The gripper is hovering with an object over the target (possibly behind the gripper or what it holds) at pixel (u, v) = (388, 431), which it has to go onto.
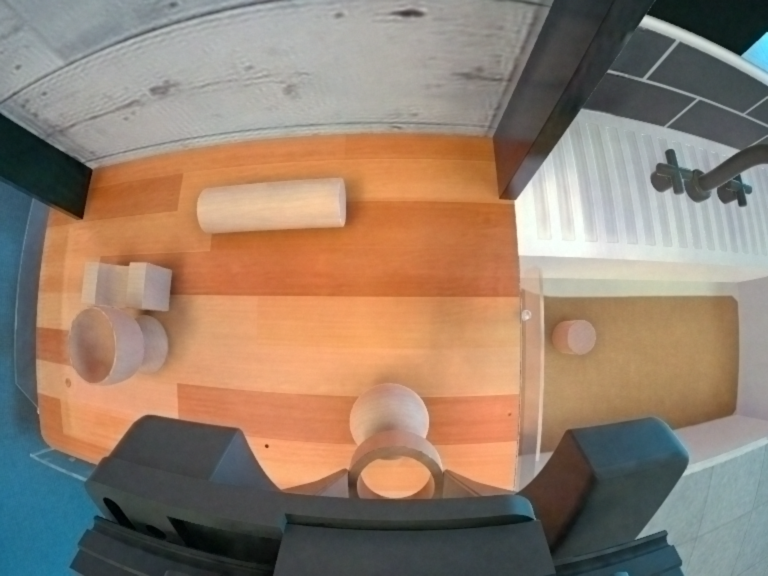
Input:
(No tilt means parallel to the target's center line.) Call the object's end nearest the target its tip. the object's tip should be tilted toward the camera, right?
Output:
no
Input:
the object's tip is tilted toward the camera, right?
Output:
yes
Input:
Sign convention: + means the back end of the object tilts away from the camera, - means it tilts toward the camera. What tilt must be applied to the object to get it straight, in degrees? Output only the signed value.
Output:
-10
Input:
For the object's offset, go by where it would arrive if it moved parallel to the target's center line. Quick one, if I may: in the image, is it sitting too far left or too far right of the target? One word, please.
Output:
right
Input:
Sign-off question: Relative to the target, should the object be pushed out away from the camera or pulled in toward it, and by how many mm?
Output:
In toward the camera, 16.0 mm
